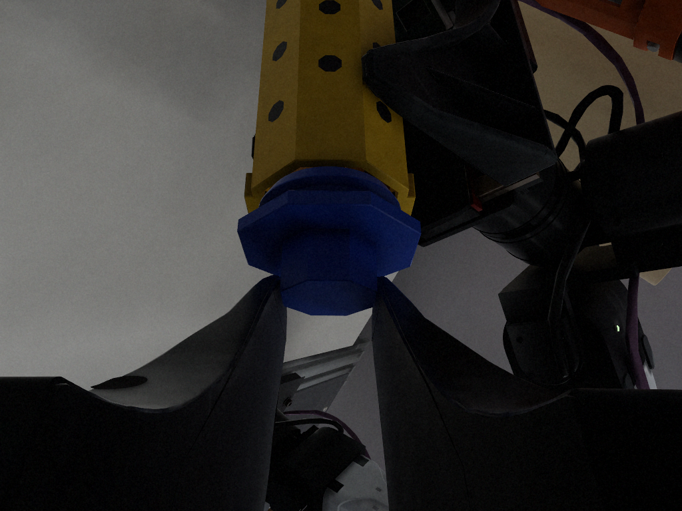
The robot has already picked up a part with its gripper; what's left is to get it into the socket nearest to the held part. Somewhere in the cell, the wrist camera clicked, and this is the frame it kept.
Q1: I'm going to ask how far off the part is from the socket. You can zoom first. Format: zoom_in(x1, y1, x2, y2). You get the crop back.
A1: zoom_in(210, 30, 520, 340)
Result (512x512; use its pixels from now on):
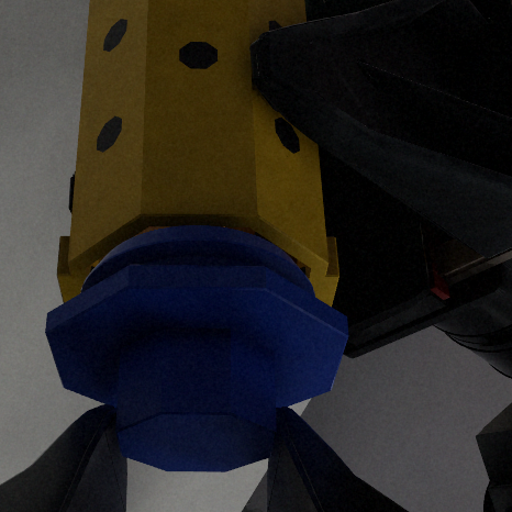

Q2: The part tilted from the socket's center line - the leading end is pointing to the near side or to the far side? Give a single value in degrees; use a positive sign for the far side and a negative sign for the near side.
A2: -2

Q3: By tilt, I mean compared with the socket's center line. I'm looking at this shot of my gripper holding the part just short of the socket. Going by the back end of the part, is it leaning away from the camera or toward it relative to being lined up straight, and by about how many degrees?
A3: Away from the camera, 2°

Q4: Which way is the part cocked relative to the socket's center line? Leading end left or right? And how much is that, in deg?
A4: 1° right

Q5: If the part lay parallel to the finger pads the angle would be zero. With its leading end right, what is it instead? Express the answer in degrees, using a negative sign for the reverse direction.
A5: 0

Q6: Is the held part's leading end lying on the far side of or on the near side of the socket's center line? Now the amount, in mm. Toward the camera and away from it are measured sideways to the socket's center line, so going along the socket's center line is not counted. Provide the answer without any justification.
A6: 13 mm to the near side
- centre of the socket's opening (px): (198, 293)
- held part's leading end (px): (198, 285)
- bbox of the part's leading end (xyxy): [91, 221, 305, 336]
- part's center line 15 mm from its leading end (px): (197, 364)
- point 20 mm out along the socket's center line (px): (198, 389)
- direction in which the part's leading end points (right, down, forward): [0.00, -0.89, 0.45]
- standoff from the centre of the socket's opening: 7 mm
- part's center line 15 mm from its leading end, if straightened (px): (198, 363)
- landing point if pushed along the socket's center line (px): (198, 252)
